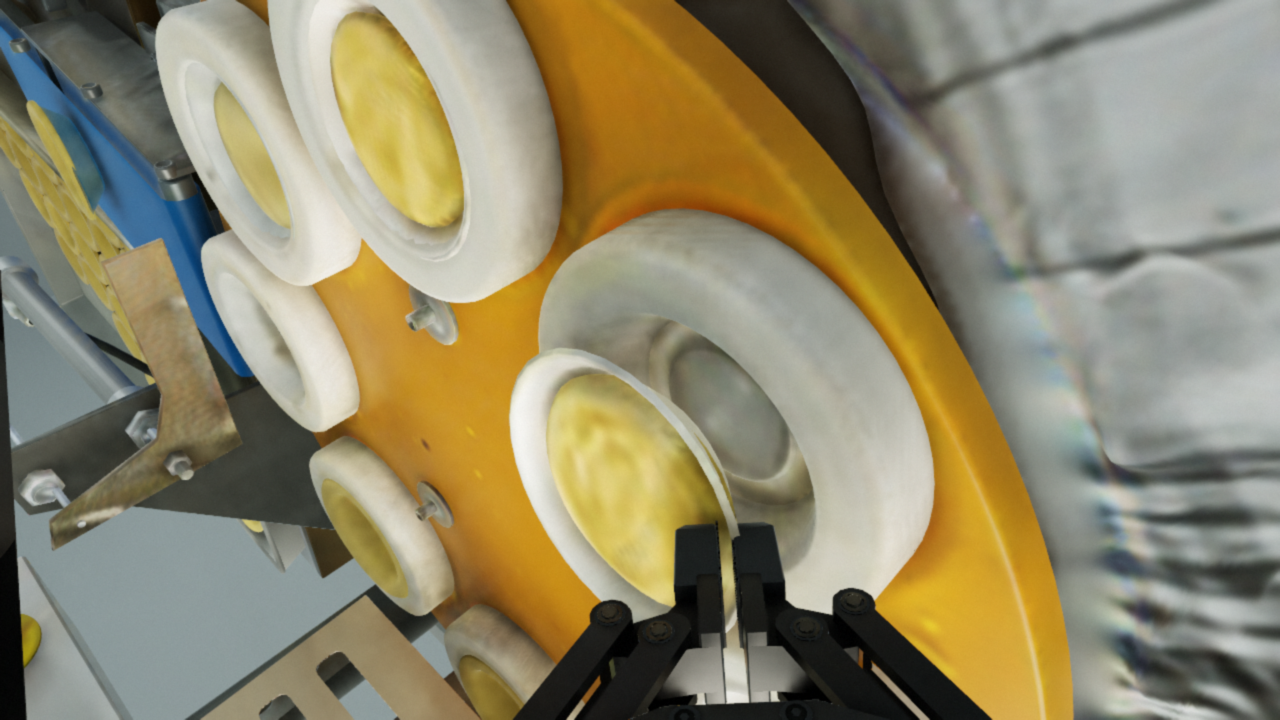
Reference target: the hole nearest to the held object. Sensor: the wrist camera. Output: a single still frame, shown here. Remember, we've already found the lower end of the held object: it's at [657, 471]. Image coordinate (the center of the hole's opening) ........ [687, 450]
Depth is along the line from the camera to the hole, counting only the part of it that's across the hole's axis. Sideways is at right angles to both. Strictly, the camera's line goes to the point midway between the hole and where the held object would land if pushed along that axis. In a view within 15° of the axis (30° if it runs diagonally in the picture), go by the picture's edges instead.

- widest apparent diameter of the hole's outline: 308 px
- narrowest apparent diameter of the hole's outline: 166 px
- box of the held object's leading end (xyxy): [586, 377, 737, 562]
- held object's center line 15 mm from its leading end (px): [611, 502]
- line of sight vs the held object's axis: 56.1 deg
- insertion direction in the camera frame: [0.69, -0.46, 0.56]
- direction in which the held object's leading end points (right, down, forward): [0.70, -0.39, 0.60]
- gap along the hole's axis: 4 mm
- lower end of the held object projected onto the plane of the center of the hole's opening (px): [669, 462]
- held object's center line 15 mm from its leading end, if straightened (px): [612, 507]
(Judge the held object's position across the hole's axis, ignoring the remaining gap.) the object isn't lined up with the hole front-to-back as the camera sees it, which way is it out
back, away from the camera
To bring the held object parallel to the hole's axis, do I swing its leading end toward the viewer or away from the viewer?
toward
